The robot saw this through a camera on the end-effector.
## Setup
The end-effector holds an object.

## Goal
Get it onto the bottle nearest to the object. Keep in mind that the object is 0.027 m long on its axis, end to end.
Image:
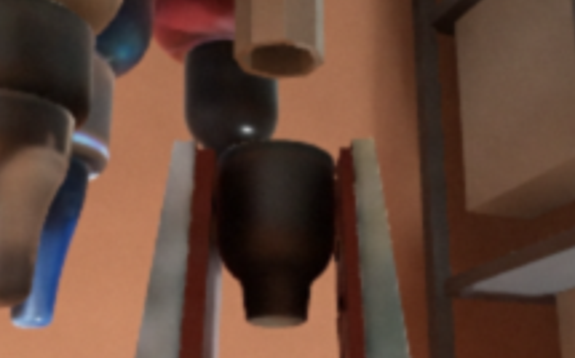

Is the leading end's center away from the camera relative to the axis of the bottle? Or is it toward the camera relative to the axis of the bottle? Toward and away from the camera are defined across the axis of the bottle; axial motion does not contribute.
Away
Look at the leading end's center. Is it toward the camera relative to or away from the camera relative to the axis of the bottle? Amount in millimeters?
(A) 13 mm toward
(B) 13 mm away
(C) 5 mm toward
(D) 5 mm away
D
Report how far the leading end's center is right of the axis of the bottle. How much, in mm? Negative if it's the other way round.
0
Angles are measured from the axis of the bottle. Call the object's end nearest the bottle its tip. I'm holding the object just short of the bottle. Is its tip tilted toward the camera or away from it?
Away from the camera.
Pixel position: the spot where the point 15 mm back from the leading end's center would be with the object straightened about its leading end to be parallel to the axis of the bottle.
(276, 249)
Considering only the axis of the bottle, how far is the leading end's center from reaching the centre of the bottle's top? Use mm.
16 mm
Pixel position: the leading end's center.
(276, 161)
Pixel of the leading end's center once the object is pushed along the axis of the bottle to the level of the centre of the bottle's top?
(276, 72)
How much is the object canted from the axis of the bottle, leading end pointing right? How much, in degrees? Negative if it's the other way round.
0
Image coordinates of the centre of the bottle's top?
(279, 60)
